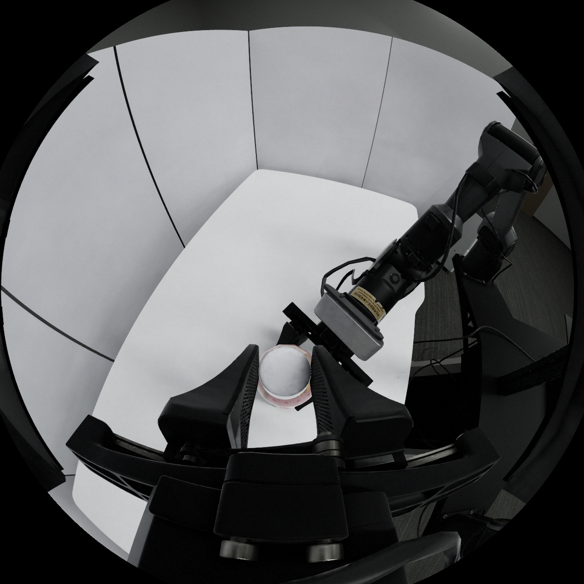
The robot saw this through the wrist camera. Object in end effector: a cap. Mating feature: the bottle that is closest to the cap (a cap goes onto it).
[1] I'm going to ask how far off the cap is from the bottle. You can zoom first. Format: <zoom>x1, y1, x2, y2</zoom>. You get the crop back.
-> <zoom>190, 290, 340, 440</zoom>
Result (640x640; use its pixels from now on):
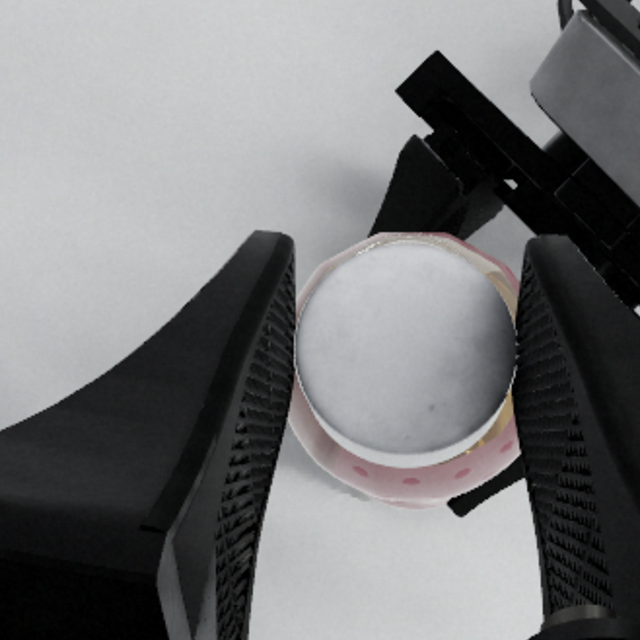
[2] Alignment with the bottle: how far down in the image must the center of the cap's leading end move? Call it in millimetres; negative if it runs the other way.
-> -15
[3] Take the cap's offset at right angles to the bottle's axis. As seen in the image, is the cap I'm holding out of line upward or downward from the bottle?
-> downward
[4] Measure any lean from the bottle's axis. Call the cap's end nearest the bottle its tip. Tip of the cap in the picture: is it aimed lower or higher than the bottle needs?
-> lower
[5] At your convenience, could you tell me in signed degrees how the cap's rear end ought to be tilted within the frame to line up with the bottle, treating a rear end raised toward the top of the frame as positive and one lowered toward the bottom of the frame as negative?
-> -5°
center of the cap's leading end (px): (406, 367)
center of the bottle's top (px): (408, 303)
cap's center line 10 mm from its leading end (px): (405, 348)
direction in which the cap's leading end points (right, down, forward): [-0.02, 0.60, 0.80]
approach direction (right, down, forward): [-0.01, 0.53, 0.85]
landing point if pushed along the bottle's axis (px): (408, 387)
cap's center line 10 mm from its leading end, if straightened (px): (404, 354)
